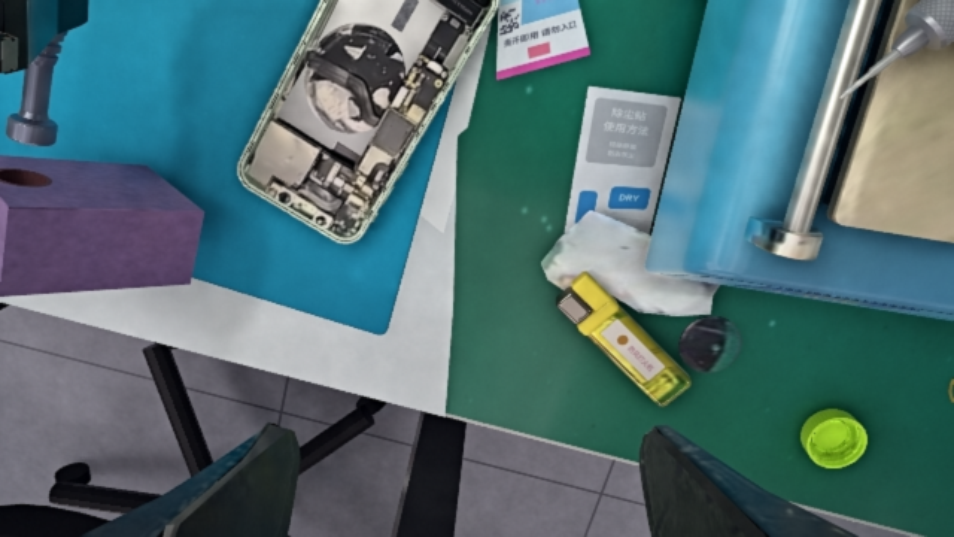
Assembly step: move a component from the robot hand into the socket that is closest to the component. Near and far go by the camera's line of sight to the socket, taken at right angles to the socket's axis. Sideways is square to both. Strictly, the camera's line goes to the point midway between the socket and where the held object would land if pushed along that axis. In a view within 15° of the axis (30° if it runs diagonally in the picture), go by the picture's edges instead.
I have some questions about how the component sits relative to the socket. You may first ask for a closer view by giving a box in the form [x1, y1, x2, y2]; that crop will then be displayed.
[0, 30, 190, 220]
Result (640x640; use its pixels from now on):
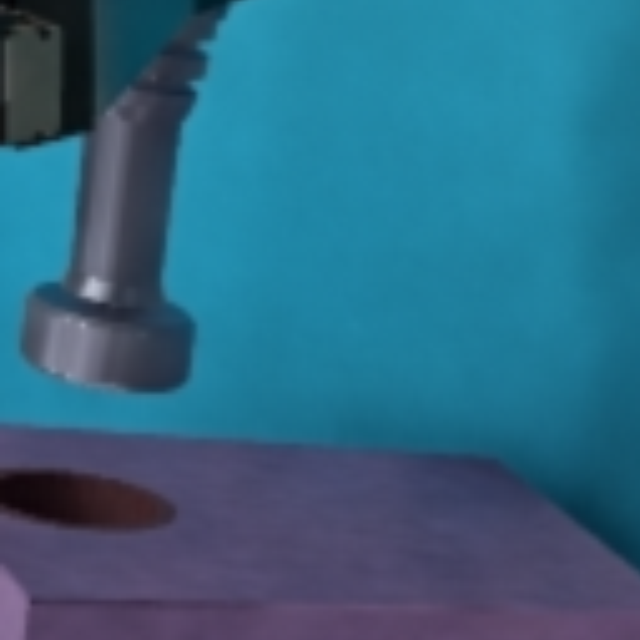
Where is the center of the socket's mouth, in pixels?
(73, 499)
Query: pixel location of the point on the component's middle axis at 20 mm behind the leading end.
(123, 207)
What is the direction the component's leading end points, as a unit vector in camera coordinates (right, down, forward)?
[-0.31, 0.90, 0.31]
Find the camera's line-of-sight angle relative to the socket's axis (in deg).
71
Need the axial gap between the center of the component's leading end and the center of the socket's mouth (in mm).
18
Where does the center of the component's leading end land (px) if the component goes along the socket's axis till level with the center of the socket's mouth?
(89, 511)
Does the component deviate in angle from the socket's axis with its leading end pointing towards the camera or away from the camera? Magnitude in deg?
0°
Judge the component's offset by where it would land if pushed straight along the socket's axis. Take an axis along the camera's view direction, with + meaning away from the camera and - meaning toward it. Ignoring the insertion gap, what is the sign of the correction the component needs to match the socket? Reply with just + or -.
+
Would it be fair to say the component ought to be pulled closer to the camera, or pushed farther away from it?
pushed
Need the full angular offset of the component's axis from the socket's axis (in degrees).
0
